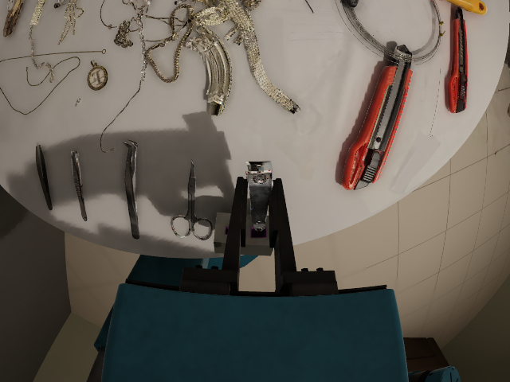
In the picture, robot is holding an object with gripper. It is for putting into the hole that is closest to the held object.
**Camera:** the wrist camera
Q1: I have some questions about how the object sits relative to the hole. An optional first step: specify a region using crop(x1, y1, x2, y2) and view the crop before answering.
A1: crop(180, 180, 280, 280)
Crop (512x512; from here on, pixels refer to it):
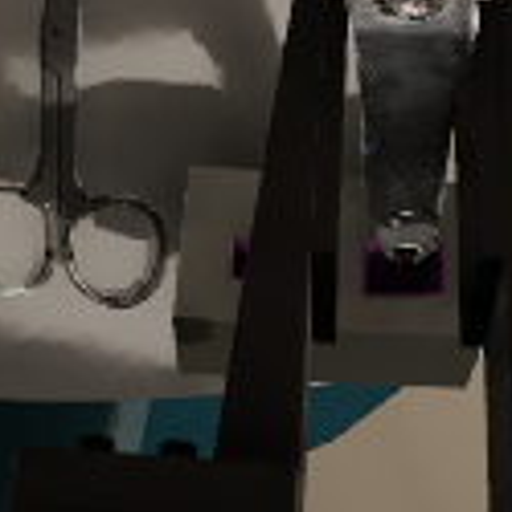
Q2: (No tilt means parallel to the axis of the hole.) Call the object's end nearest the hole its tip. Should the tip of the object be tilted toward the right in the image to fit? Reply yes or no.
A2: no
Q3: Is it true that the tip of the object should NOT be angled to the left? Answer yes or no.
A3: no
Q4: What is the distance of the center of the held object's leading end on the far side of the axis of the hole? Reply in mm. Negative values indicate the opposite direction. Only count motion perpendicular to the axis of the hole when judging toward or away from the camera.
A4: +2.8
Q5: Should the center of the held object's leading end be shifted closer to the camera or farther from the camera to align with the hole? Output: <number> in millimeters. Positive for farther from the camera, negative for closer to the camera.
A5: -2.8
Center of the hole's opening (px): (404, 268)
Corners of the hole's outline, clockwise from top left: (366, 239), (442, 243), (443, 297), (365, 293)
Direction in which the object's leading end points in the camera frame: [0.00, 0.64, 0.77]
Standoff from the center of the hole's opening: 2.7 mm
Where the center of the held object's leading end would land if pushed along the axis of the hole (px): (404, 254)
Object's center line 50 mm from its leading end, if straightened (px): (448, 64)
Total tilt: 6°
